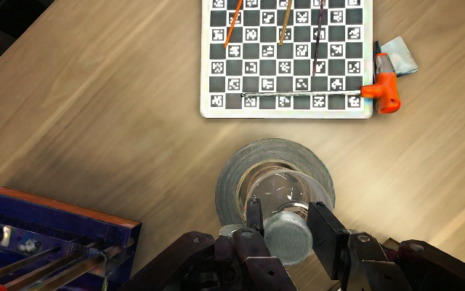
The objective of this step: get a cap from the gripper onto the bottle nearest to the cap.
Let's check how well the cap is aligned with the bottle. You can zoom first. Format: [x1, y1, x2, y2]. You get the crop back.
[230, 180, 340, 290]
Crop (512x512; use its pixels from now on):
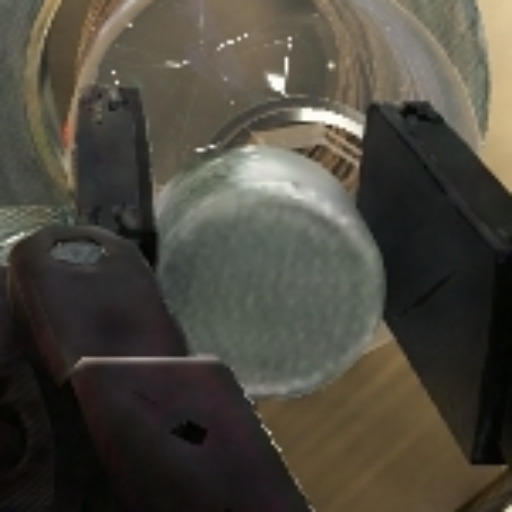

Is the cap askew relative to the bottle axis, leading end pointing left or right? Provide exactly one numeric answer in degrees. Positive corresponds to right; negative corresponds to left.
-5.5

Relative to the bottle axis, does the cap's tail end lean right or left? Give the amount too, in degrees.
Right, 5.5 degrees

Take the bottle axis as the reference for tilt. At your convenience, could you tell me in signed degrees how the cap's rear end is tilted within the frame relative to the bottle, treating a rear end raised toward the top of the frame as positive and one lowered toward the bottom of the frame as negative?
-16.0°

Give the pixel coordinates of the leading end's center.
(251, 250)

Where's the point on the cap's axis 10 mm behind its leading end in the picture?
(268, 299)

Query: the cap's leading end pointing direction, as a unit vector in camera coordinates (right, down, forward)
[-0.02, -0.25, 0.97]

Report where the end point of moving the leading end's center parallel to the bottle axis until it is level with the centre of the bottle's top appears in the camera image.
(240, 220)
